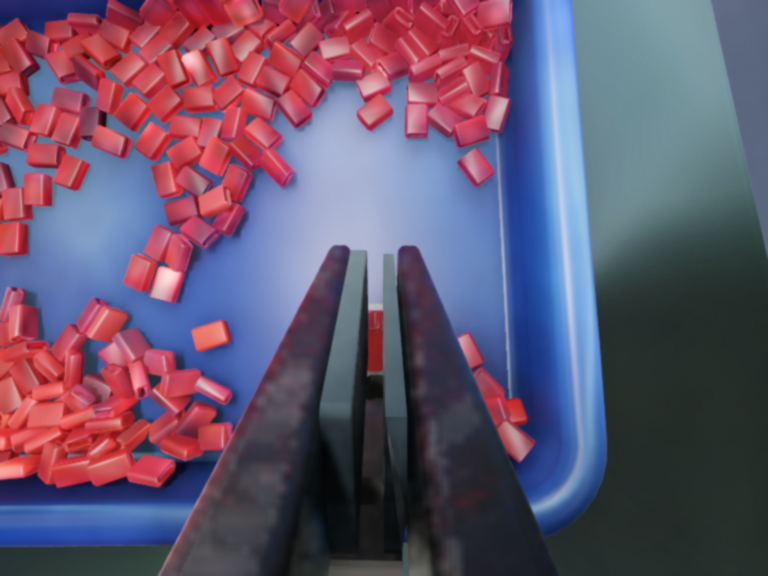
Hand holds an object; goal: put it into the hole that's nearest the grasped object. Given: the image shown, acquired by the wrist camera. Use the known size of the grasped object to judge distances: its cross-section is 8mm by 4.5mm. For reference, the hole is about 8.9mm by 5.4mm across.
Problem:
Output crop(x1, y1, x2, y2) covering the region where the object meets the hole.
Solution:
crop(320, 270, 480, 430)
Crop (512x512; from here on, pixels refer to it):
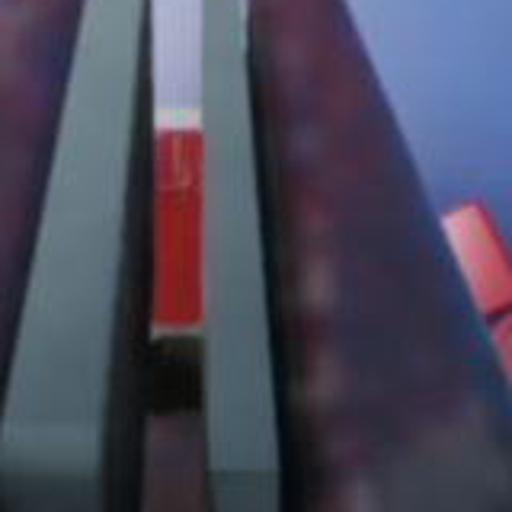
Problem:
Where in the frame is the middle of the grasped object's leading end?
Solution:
(177, 291)
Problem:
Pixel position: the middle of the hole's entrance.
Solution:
(179, 374)
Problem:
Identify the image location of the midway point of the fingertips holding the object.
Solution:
(174, 96)
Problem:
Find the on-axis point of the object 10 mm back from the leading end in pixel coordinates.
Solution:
(175, 174)
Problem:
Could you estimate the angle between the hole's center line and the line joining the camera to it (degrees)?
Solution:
53°
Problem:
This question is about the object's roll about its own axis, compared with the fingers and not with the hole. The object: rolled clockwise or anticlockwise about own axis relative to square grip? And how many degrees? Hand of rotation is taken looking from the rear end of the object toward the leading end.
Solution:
Clockwise, 1°
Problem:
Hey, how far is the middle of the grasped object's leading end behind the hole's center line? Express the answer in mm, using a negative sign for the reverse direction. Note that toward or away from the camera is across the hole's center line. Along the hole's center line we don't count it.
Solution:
-0.1
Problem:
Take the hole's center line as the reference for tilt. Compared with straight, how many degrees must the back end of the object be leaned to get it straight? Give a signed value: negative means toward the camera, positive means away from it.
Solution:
+9°
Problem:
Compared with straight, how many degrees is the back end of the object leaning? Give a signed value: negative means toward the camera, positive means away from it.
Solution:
-9°
